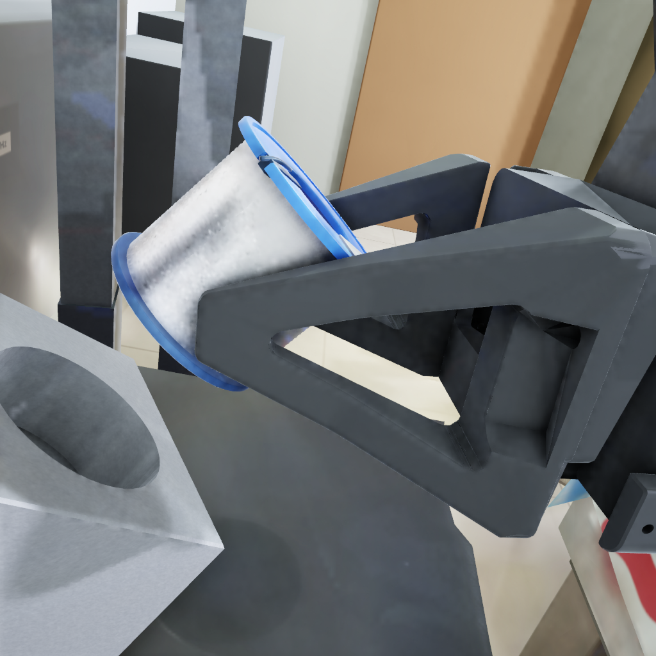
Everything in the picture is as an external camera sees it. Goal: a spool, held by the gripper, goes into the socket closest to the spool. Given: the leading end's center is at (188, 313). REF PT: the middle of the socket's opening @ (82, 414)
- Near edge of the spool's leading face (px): (157, 343)
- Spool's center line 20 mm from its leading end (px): (249, 261)
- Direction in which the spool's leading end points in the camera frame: [-0.77, 0.60, 0.21]
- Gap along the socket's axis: 38.2 mm
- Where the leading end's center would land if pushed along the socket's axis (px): (84, 423)
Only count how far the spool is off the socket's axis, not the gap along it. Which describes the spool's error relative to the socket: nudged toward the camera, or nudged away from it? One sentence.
It's nudged toward the camera.
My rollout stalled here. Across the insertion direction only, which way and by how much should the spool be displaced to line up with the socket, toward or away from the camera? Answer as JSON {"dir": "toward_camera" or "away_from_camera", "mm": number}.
{"dir": "away_from_camera", "mm": 3.0}
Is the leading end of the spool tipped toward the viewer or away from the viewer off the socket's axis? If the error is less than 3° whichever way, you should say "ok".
Away
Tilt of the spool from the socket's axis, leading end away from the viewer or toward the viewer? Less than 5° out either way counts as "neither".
Away
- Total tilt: 11.4°
